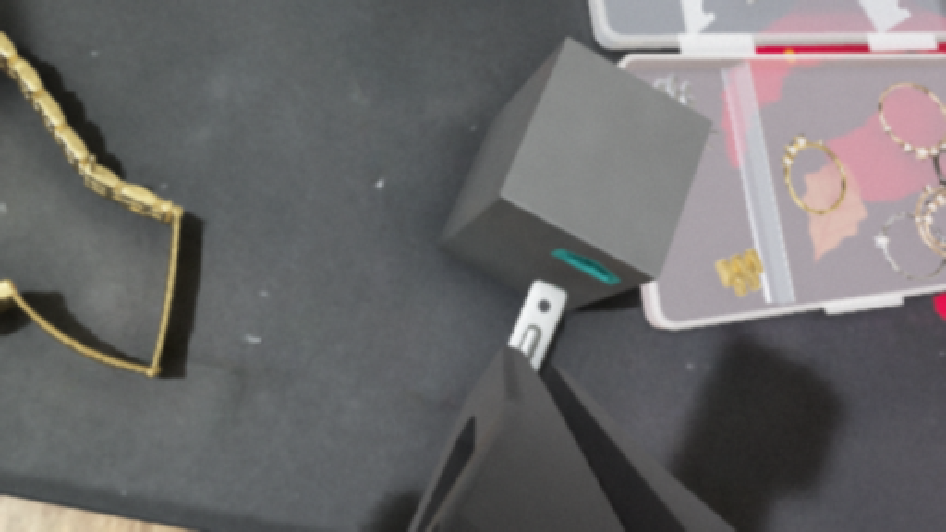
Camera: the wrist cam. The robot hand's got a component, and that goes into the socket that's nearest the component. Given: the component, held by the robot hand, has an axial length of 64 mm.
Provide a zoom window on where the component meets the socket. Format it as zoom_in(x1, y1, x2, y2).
zoom_in(480, 170, 670, 360)
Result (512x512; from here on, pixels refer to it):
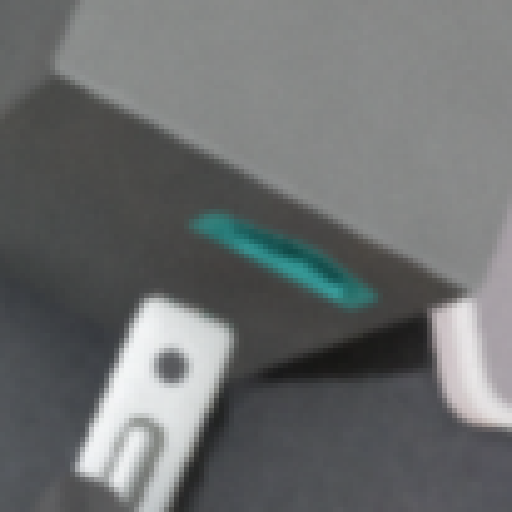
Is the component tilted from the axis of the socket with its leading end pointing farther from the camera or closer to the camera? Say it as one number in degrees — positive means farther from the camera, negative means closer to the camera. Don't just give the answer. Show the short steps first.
Leading end at (192, 309)
10 mm back along its center line: (137, 448)
If it were straight, that would be at (140, 445)
The difference has a component of 5.2 px farther from the camera
At about 3.95 px/mm, that's 5.2 / 3.95 = 1.3 mm
Its rear end leans asin(1.3 / 10) = 7° that way, so its leading end points closer to the camera
Final answer: -7
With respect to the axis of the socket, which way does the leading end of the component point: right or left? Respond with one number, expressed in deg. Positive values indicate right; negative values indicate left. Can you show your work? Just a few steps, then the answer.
Leading end at (192, 309)
10 mm back along its center line: (137, 448)
If it were straight, that would be at (140, 445)
The difference has a component of 1.8 px left
At about 15.35 px/mm, that's 1.8 / 15.35 = 0.1 mm
Its rear end leans asin(0.1 / 10) = 1° that way, so its leading end points right
Final answer: 1
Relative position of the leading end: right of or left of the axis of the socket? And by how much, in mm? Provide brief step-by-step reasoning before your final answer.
Leading end at (192, 309), socket at (290, 258)
Gap along the axis ≈ 6.0 mm
Pushed straight in, it lands at (223, 231)
Its miss has a component of 72.3 px left
Scale that way ≈ 14.95 px/mm
Offset = 72.3 / 14.95 = 4.8 mm
Final answer: 4.8 mm left
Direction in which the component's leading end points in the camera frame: [0.38, -0.91, 0.18]
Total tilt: 8°
